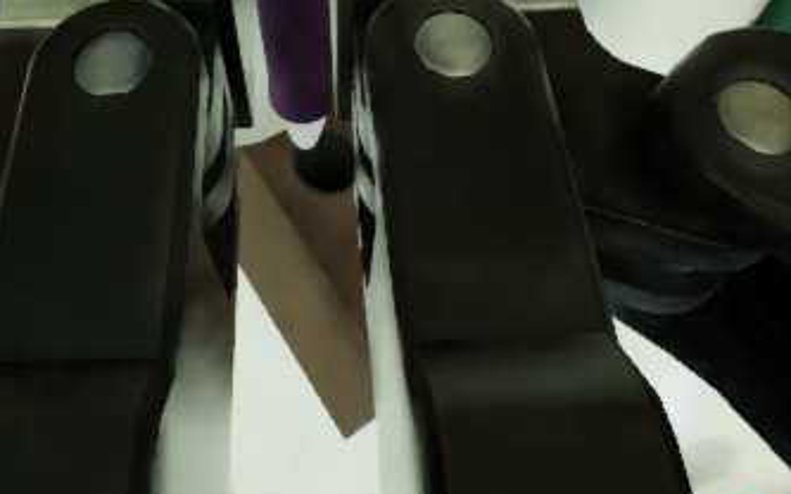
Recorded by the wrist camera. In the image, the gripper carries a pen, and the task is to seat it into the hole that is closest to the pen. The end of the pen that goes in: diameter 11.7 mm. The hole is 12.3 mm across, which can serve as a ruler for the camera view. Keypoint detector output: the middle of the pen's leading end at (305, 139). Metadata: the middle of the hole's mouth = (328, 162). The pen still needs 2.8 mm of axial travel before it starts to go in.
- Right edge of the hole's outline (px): (359, 171)
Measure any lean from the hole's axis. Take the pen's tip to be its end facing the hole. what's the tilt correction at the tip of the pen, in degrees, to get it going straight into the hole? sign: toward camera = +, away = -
+4°
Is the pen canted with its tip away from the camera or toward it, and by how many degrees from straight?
Tip away from the camera, 4°
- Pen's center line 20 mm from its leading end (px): (301, 80)
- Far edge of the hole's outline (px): (335, 135)
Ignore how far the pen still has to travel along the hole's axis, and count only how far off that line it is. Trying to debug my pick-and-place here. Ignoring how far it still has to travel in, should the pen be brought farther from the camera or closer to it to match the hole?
Closer
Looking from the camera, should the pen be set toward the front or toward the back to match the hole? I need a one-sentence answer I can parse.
It should be set toward the front.
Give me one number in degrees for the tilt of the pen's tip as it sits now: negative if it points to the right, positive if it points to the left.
-9°
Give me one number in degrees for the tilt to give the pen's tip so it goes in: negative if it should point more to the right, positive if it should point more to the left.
+9°
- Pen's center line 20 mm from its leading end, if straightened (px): (320, 79)
